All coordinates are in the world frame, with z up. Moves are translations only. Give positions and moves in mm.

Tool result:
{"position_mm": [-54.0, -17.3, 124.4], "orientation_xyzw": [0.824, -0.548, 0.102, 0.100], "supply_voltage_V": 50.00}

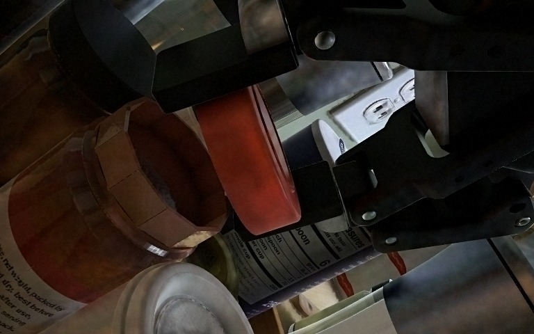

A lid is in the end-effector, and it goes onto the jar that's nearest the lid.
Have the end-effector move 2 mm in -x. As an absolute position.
[-56.0, -17.3, 124.4]

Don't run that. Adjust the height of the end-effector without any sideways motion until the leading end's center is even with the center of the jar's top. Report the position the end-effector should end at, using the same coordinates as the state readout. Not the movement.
[-54.0, -17.3, 110.2]
